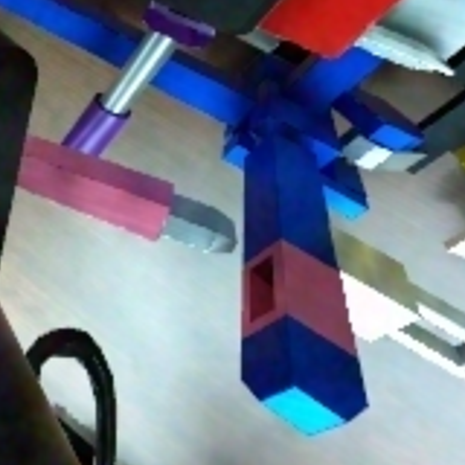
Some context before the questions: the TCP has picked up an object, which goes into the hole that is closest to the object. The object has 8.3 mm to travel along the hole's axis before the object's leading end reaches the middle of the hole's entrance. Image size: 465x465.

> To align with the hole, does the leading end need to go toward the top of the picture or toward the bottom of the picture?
Down
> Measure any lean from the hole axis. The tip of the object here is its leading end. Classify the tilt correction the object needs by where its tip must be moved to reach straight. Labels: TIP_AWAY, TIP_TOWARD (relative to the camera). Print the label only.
TIP_AWAY
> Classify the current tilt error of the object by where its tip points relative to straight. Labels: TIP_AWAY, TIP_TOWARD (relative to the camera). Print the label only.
TIP_TOWARD
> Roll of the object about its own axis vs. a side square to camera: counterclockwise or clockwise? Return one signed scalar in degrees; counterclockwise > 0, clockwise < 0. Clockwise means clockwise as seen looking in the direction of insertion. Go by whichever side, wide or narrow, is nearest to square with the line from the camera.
-26
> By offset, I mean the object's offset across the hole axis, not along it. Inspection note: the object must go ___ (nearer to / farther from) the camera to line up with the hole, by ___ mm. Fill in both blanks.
Nearer to, 3.0 mm
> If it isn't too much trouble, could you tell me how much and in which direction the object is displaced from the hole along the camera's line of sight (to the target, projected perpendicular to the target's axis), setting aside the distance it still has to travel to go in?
3.0 mm away from the camera
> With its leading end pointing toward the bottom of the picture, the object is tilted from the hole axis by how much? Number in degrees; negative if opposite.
-14
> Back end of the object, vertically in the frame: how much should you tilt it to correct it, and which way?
14°, up
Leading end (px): (233, 237)
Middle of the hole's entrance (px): (262, 288)
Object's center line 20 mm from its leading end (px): (134, 200)
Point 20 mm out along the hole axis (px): (167, 228)
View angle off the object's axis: 78°
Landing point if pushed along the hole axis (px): (273, 262)
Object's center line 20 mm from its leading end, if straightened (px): (145, 184)
